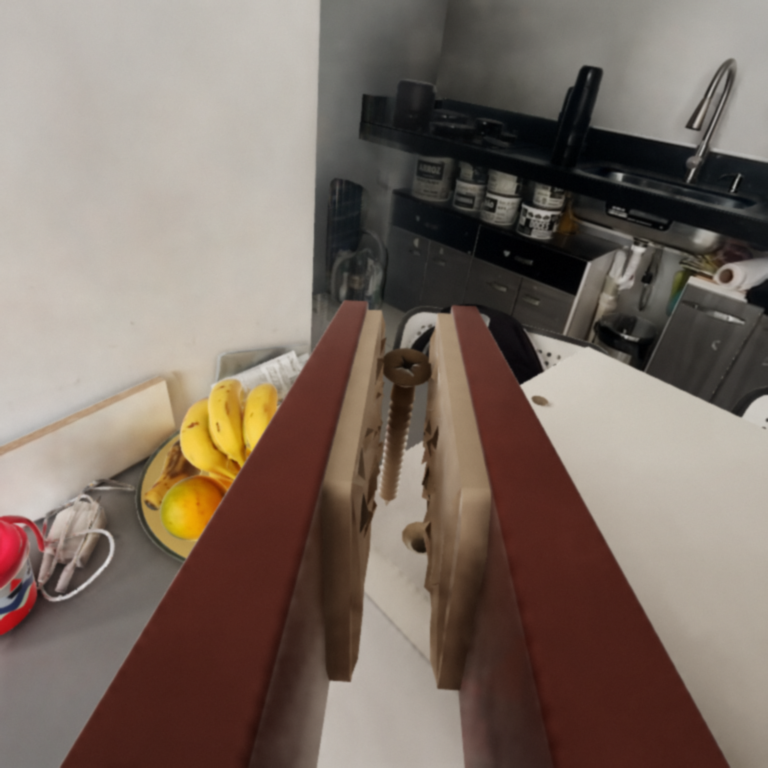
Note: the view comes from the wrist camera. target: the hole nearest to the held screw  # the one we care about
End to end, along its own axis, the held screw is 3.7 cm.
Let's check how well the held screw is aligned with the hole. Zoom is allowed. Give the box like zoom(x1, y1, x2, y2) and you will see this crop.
zoom(250, 320, 540, 610)
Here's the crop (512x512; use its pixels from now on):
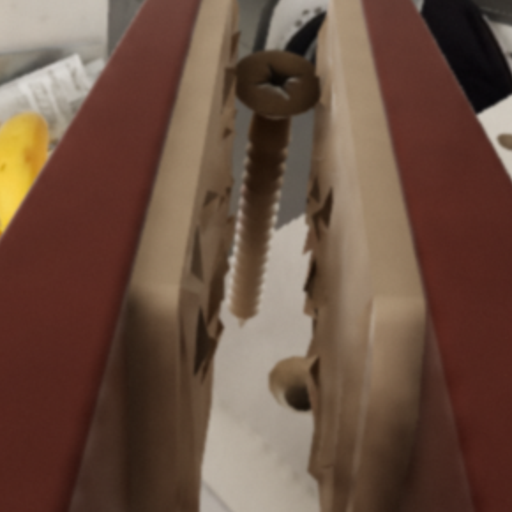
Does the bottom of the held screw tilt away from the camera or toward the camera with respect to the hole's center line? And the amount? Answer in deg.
11° away
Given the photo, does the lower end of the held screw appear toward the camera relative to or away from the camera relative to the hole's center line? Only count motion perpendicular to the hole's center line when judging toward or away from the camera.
Away
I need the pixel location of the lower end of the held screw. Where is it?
(240, 328)
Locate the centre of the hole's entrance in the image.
(304, 384)
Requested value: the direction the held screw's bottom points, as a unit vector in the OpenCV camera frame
[-0.08, 0.71, 0.70]
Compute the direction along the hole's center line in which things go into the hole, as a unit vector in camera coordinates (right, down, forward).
[-0.11, 0.83, 0.55]
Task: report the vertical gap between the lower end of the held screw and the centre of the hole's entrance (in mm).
4
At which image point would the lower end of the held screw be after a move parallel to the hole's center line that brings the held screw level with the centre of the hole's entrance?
(236, 351)
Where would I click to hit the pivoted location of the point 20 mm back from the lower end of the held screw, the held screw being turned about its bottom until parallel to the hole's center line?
(263, 183)
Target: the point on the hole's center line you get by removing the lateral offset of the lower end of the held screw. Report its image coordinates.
(309, 361)
